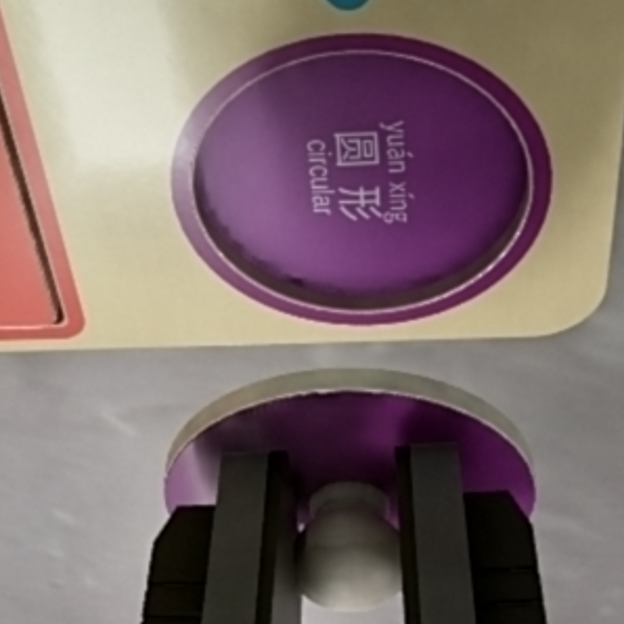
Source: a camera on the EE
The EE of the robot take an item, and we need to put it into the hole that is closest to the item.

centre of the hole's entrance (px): (360, 193)
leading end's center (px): (349, 479)
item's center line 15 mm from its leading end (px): (349, 595)
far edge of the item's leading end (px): (348, 572)
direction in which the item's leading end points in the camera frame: [0.01, -0.78, 0.63]
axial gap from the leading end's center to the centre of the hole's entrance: 38.9 mm
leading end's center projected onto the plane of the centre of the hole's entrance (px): (353, 249)
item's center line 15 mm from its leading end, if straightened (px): (347, 589)
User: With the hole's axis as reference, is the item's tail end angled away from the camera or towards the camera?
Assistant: away
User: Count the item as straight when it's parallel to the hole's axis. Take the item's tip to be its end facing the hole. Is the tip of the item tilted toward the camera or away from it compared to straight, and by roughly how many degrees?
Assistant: Toward the camera, 4°
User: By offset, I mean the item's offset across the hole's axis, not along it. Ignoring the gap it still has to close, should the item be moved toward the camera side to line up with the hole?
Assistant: Yes
